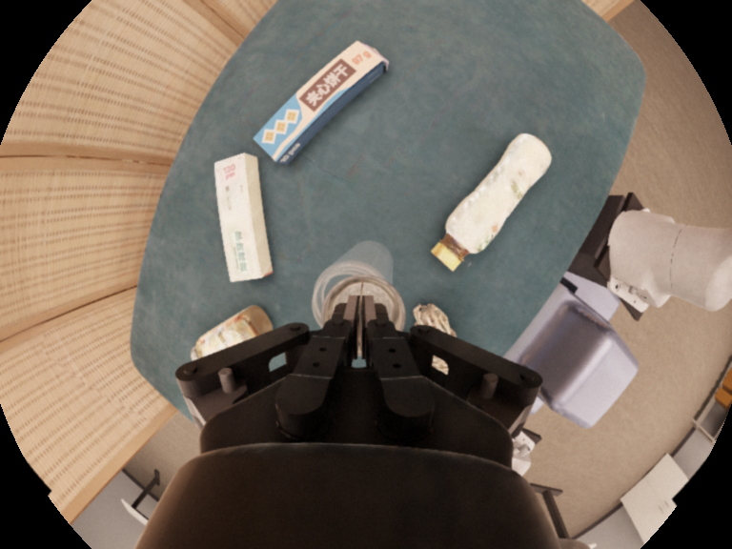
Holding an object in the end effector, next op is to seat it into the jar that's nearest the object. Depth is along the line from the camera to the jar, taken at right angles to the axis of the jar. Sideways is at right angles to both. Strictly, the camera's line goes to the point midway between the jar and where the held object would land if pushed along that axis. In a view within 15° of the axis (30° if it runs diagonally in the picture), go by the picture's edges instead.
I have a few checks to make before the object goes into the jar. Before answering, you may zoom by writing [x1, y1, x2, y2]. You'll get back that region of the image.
[250, 180, 430, 360]
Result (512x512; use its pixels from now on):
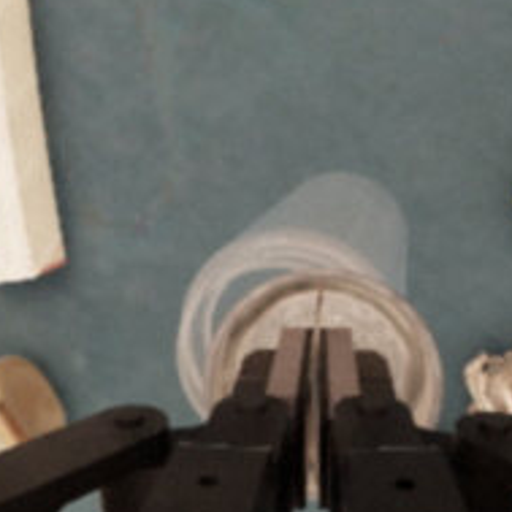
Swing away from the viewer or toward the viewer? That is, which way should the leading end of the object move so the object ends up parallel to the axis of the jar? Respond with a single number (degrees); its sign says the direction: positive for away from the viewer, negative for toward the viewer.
-11
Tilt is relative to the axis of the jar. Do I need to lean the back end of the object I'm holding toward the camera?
No.
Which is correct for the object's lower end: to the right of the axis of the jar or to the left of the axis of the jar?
Right
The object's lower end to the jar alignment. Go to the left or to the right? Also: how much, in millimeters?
Left, 11.5 mm
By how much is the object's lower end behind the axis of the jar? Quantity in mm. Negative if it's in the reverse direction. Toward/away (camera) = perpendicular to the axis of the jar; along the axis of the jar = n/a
-12.9
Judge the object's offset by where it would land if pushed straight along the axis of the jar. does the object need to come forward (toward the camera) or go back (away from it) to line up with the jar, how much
back, 12.9 mm
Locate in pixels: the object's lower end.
(323, 375)
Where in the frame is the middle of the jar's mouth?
(278, 364)
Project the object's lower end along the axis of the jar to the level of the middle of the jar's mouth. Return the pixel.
(334, 338)
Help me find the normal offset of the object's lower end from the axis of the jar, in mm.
17.3 mm
